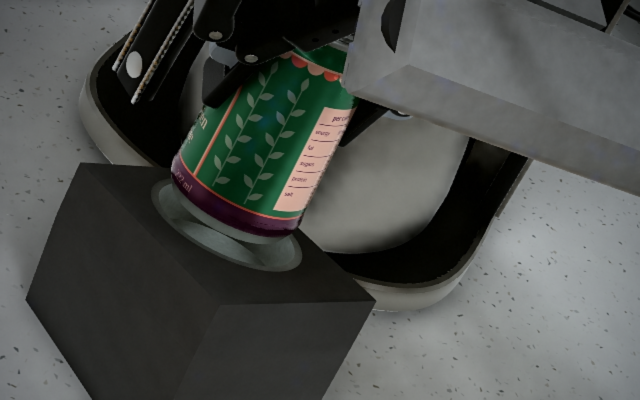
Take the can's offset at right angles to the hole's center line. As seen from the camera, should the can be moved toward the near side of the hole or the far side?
near

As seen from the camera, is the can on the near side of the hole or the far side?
far

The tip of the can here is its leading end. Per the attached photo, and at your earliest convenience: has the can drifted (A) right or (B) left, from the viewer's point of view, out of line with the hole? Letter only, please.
B

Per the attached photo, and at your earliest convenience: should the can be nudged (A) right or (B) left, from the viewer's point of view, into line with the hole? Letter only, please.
A

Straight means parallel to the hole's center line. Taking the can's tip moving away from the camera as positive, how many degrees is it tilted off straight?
2°
